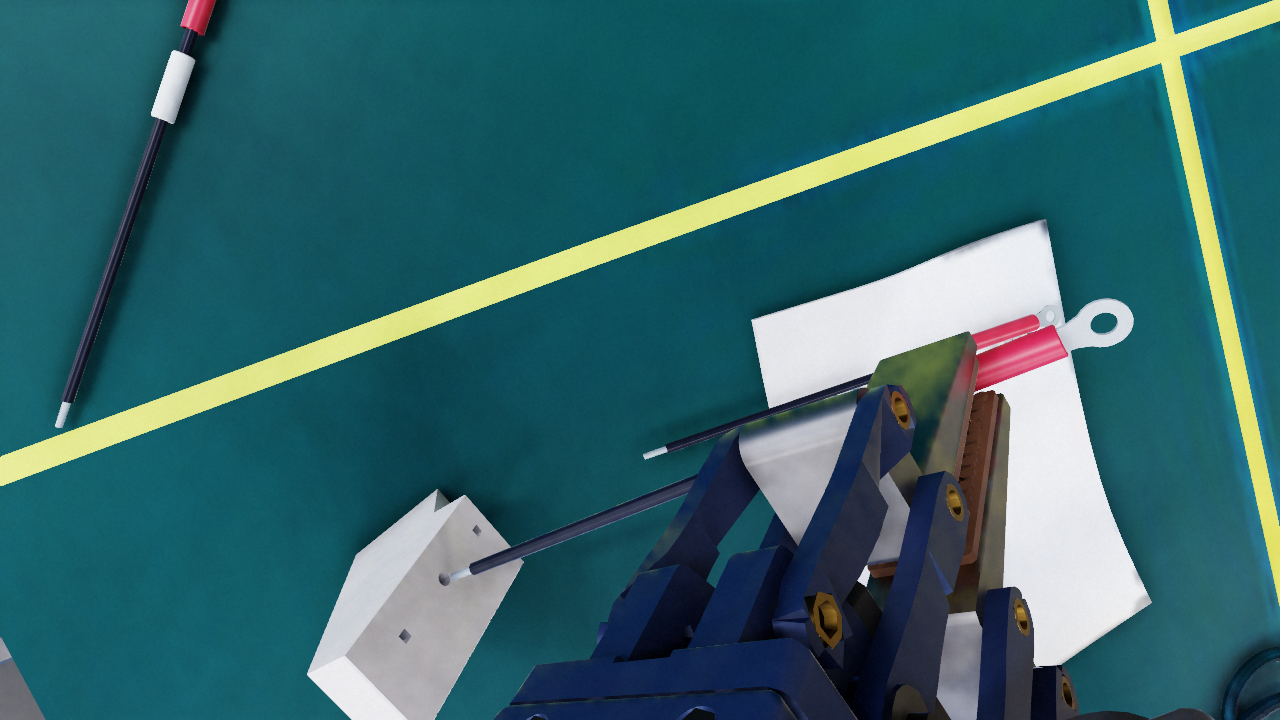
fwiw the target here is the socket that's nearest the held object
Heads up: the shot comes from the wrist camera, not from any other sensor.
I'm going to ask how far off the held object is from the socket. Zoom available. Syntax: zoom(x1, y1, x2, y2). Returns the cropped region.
zoom(410, 540, 510, 640)
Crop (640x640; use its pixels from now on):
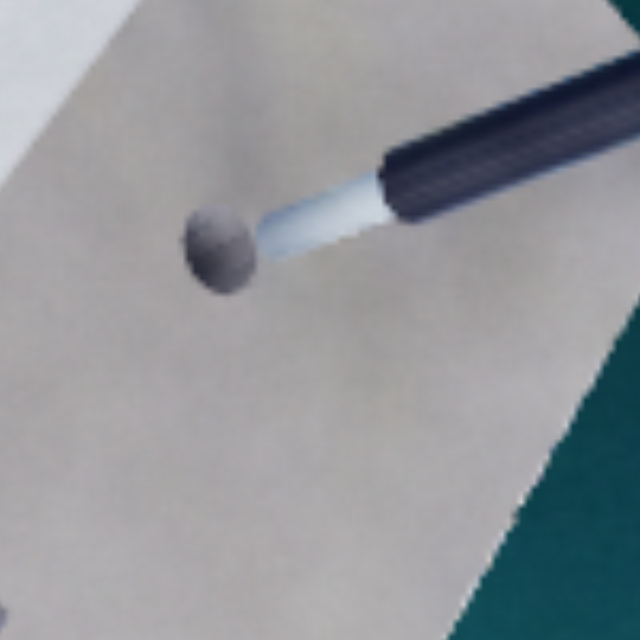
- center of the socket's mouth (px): [219, 249]
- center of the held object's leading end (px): [272, 237]
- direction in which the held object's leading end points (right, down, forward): [-0.80, 0.39, 0.46]
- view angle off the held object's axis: 44.6 degrees
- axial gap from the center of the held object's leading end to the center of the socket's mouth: 2.1 mm
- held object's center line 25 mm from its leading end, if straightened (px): [609, 62]
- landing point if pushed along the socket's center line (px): [245, 251]
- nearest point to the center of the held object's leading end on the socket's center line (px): [246, 235]
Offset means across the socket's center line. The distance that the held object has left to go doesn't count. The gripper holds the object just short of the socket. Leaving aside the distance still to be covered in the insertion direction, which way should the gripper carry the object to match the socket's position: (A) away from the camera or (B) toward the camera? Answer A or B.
B
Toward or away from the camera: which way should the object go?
Toward the camera
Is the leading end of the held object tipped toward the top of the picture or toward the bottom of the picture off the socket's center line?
up
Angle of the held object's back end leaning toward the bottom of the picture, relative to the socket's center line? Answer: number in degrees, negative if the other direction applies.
+4.5
